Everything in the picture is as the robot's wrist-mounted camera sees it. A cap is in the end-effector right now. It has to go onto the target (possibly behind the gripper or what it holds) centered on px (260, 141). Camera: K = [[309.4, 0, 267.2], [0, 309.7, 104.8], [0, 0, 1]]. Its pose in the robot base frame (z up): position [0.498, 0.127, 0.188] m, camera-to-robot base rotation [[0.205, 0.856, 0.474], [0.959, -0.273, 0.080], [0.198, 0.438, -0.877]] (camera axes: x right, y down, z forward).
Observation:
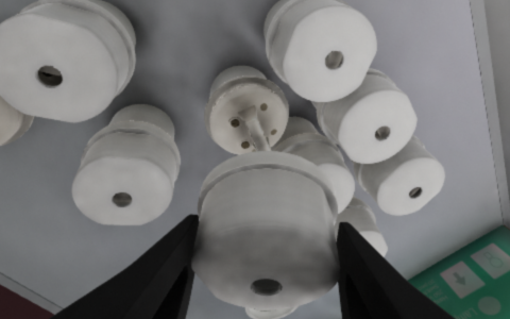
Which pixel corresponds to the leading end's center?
[267, 201]
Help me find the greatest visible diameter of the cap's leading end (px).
135 px
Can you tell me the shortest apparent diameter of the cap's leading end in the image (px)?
92 px
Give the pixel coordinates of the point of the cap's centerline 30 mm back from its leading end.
[266, 283]
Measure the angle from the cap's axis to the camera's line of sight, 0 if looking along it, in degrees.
49.7°
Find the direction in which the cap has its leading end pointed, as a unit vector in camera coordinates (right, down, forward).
[0.01, -0.54, 0.84]
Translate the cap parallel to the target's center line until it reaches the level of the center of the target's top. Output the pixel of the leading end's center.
[251, 142]
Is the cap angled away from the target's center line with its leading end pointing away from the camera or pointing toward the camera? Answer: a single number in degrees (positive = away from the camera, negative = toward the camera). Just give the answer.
-3.1
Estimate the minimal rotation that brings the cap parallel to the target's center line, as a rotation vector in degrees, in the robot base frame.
[-13, -3, 0]
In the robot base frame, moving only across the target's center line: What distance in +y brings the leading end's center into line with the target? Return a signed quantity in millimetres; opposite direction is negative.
4
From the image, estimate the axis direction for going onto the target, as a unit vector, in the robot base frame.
[0.00, 0.00, -1.00]
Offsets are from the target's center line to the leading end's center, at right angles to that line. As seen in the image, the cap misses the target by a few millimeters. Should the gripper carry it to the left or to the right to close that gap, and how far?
To the right, 4 mm
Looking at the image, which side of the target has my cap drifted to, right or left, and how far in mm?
Left, 4 mm
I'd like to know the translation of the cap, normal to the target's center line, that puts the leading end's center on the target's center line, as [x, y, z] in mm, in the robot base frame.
[0.9, 4.3, 0.0]
